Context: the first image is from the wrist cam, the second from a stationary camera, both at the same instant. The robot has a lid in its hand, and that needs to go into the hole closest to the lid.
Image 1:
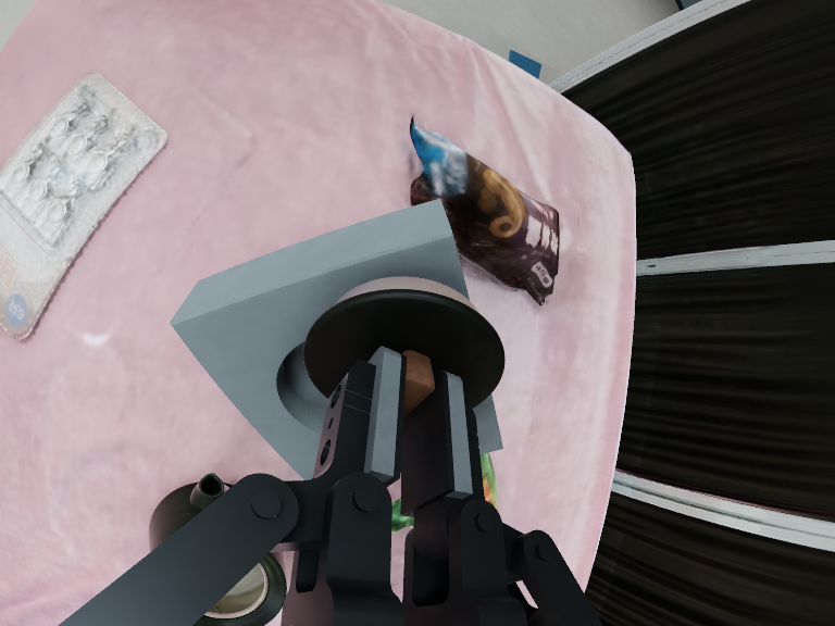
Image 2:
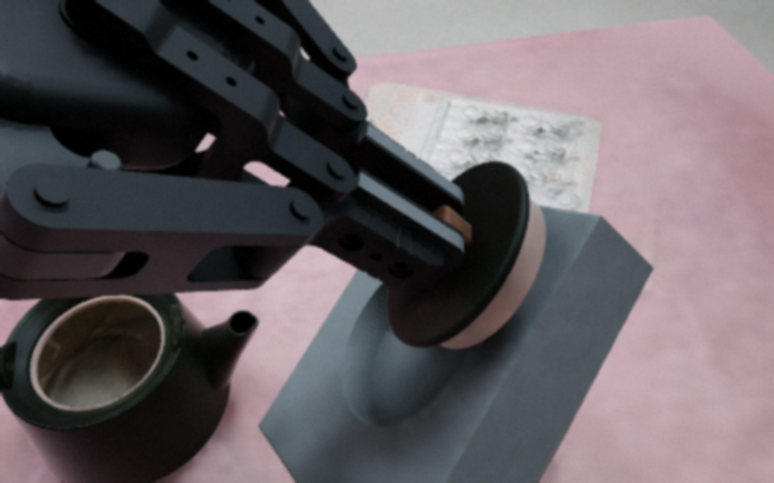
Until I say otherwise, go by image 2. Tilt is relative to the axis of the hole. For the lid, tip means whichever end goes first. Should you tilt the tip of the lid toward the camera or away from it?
away
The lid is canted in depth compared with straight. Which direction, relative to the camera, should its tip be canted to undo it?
Away from the camera
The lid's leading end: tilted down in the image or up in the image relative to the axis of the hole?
up
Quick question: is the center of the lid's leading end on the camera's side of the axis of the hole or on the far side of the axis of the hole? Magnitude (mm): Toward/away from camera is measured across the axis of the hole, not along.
camera's side, 24 mm
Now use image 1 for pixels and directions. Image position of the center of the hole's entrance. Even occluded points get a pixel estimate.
(358, 395)
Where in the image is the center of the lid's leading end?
(405, 339)
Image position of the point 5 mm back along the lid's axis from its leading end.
(404, 350)
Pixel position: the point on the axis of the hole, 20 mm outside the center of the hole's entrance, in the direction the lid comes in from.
(356, 436)
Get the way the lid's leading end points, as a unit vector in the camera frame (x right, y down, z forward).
[0.02, -0.68, 0.74]
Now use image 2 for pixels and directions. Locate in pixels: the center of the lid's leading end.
(482, 270)
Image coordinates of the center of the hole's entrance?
(406, 331)
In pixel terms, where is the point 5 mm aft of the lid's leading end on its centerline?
(470, 262)
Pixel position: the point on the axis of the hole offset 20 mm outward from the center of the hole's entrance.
(363, 304)
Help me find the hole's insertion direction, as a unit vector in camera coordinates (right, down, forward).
[0.71, 0.52, 0.48]
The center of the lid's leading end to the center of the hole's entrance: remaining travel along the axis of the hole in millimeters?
7 mm
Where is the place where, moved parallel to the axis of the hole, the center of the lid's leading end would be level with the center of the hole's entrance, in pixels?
(497, 281)
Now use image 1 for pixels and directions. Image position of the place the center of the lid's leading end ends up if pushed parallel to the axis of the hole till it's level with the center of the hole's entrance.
(404, 325)
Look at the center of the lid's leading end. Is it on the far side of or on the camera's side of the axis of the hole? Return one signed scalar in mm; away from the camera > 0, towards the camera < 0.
-35
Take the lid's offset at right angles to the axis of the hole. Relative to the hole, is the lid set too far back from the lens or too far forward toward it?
Too far forward toward the lens, 35 mm.
